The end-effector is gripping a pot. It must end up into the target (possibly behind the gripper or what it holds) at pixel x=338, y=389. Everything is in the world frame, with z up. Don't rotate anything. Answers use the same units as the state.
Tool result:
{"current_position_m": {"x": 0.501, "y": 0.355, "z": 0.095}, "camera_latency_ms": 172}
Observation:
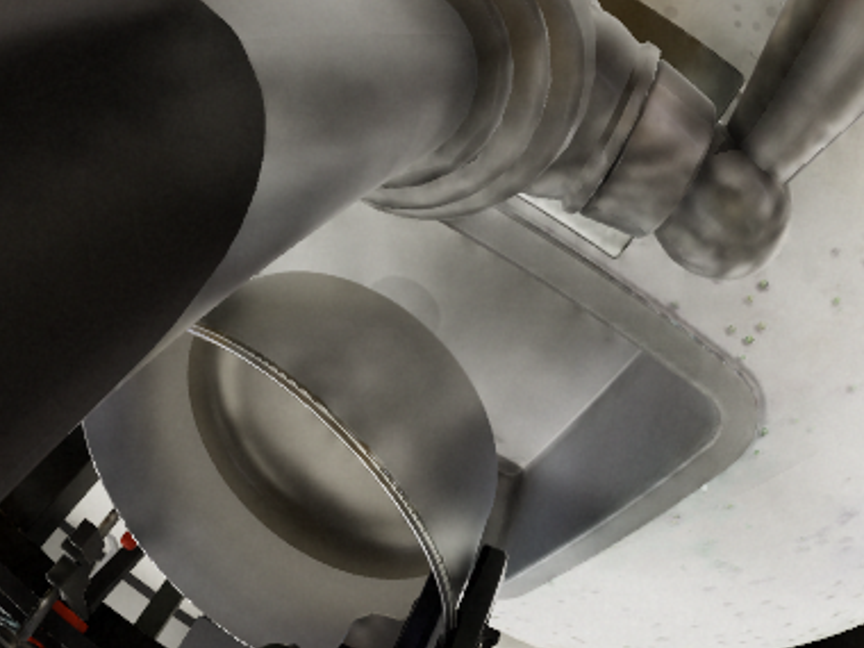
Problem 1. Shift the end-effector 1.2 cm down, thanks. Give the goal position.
{"x": 0.501, "y": 0.355, "z": 0.083}

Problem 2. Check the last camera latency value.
172 ms
